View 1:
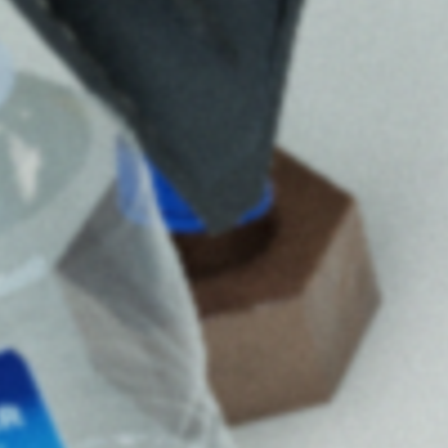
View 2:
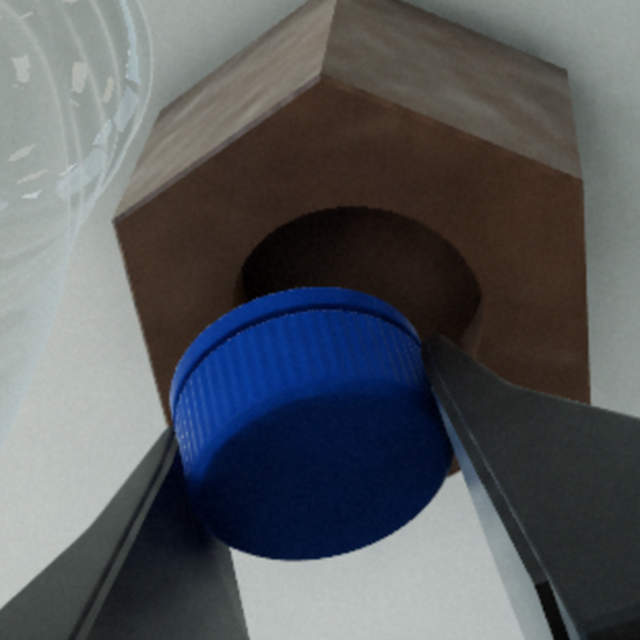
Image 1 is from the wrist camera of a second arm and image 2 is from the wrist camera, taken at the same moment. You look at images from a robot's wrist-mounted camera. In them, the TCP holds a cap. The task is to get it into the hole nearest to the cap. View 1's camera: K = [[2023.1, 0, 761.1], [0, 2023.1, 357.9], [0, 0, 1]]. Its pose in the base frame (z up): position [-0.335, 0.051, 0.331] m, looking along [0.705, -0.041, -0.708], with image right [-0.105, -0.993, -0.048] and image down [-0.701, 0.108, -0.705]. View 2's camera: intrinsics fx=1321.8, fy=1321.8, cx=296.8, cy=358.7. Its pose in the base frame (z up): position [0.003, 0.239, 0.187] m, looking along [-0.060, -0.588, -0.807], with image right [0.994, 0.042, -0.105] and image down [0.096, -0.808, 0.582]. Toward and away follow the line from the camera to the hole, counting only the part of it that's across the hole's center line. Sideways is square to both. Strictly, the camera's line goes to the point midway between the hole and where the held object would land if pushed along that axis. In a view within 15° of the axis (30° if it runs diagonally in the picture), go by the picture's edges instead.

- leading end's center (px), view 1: (196, 202)
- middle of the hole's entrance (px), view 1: (206, 230)
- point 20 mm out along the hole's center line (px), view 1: (182, 157)
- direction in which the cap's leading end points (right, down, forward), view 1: [-0.06, 0.89, 0.45]
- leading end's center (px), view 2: (298, 384)
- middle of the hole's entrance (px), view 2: (357, 317)
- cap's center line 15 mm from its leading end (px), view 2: (325, 480)
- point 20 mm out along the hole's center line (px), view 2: (344, 417)
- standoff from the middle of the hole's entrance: 12.7 mm
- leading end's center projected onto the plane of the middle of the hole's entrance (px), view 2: (308, 323)
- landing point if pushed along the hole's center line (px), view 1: (210, 248)
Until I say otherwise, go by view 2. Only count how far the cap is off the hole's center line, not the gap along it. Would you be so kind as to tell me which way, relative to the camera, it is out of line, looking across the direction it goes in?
Away from the camera
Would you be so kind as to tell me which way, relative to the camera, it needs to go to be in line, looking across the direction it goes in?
Toward the camera
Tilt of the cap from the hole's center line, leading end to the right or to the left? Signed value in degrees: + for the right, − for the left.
-18
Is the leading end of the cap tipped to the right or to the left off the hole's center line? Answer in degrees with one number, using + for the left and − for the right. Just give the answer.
18
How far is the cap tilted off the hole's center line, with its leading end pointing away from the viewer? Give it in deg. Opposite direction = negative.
-7
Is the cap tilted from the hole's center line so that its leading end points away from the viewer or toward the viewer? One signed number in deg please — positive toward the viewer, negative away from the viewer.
7
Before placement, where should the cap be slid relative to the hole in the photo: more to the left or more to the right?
It should be slid more to the right.
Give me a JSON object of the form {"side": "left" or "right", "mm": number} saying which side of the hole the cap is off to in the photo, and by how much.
{"side": "left", "mm": 5.8}
